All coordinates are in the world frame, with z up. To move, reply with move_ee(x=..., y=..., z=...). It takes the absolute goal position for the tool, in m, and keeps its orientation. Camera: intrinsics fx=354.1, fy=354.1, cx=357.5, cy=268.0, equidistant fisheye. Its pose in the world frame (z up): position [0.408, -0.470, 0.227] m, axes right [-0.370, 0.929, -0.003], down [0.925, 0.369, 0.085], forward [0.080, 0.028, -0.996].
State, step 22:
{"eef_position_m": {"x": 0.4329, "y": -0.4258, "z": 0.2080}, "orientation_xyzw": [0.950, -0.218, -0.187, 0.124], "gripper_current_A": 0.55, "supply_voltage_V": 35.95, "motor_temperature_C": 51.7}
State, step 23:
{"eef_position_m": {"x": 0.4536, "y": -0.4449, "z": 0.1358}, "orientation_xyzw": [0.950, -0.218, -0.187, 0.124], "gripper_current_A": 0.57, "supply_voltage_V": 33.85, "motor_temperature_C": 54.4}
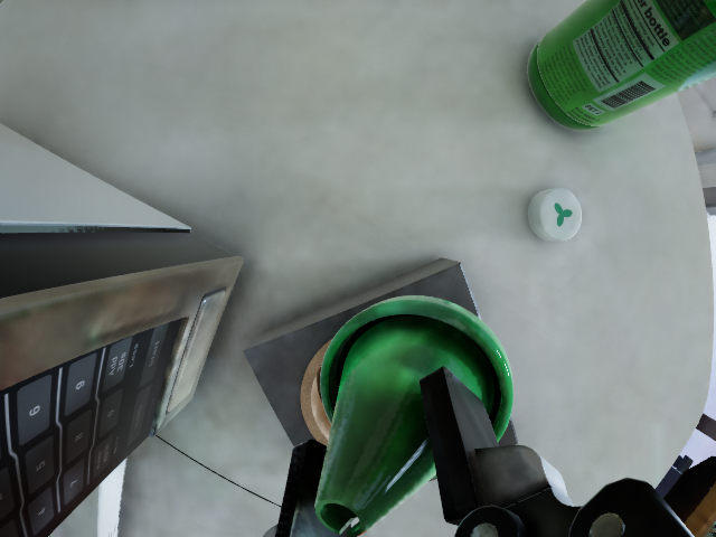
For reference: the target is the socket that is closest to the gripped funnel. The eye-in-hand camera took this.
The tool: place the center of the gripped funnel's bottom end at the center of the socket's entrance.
move_ee(x=0.4782, y=-0.4445, z=0.1005)
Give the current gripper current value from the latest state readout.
0.57 A
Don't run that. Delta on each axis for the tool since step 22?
{"x": 0.0207, "y": -0.0191, "z": -0.0722}
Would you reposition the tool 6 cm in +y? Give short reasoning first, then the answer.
Now at {"x": 0.4536, "y": -0.4449, "z": 0.1358}
Move by {"x": 0.0000, "y": 0.0600, "z": 0.0000}
x: 0.4536 + 0.0000 = 0.4536
y: -0.4449 + 0.0600 = -0.3849
z: 0.1358 + 0.0000 = 0.1358
Answer: move_ee(x=0.4536, y=-0.3849, z=0.1358)
